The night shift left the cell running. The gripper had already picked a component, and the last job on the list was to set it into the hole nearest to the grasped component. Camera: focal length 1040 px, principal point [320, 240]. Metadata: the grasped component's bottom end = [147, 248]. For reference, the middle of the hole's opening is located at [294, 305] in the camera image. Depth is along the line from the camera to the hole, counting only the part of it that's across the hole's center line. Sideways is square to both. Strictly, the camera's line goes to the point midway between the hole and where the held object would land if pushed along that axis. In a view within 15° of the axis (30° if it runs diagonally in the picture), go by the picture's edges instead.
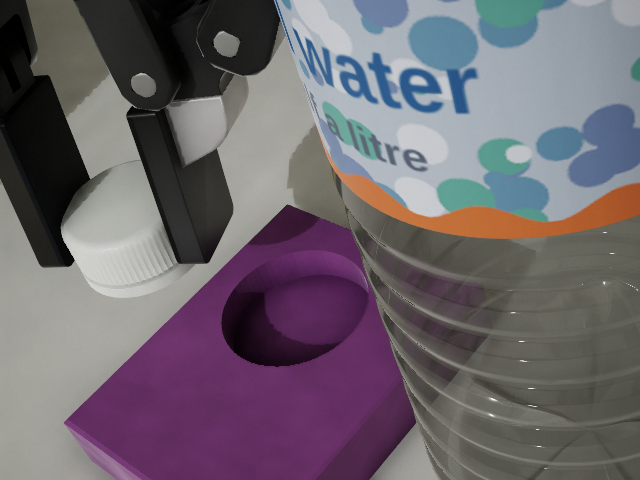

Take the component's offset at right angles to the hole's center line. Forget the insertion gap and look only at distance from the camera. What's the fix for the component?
Move it toward the camera.
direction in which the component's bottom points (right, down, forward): [0.26, 0.70, 0.66]
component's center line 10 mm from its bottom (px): [130, 216]
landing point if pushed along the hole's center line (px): [185, 319]
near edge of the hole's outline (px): [321, 355]
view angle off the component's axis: 52 degrees
